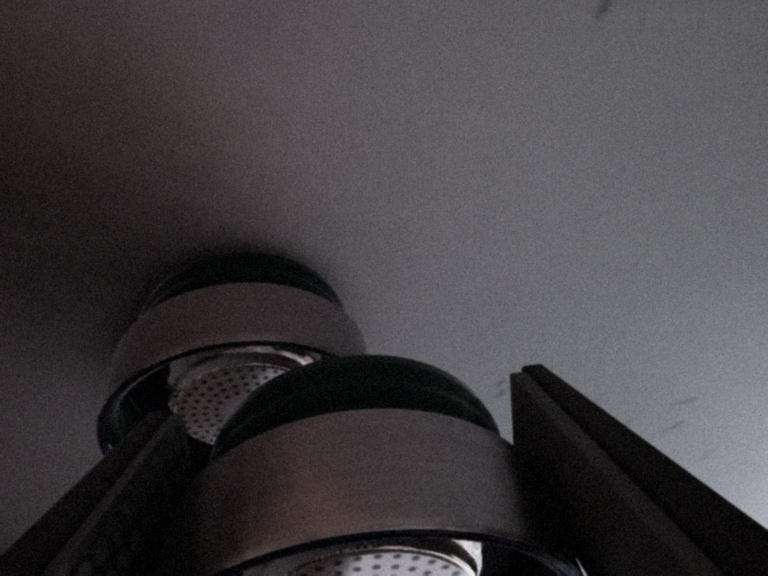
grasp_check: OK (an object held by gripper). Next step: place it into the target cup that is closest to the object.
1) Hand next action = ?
Swing the object's rear end 7 degrees to the right and 10 degrees away from the viewer, pivoting on its leading end. Shift the object 24.2 mm to the left and 13.2 mm away from the viewer. Then guide it straight in.
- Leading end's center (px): (358, 459)
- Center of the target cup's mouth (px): (249, 433)
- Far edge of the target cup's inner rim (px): (263, 492)
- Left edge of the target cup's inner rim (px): (109, 454)
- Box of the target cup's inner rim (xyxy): [105, 347, 373, 496]
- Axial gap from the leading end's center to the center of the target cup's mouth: 19.0 mm
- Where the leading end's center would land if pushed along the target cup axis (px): (344, 388)
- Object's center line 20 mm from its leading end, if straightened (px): (377, 557)
